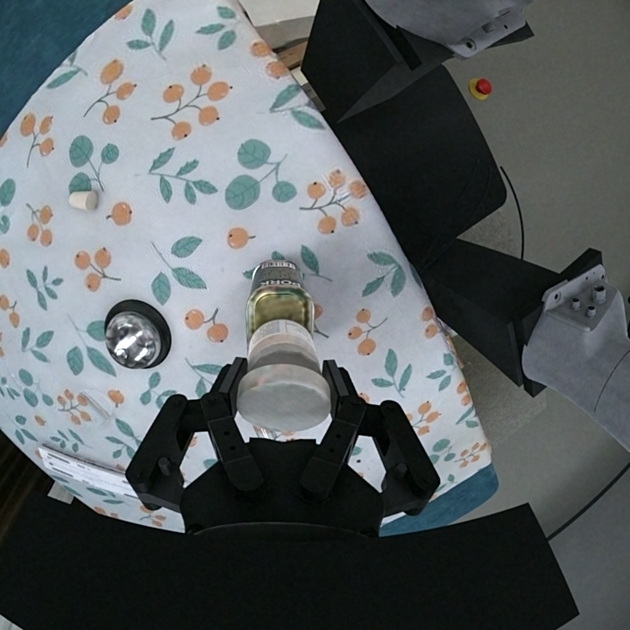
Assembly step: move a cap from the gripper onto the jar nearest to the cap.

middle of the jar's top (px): (284, 384)
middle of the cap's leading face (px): (284, 393)
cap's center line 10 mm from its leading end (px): (283, 407)
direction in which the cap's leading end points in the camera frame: [-0.04, -0.65, 0.76]
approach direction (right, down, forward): [-0.13, -0.37, 0.92]
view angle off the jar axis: 34.5°
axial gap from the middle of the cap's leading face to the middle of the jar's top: 10 mm
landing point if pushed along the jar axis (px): (283, 384)
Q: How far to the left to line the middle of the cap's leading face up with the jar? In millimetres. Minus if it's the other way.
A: -1
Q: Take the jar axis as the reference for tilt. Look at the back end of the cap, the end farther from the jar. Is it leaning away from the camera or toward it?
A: Away
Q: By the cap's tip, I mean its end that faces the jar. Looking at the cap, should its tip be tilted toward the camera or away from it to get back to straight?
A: away
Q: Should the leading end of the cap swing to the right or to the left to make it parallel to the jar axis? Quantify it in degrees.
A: left, 5.6°
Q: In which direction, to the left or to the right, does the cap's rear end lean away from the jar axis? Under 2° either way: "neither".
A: left
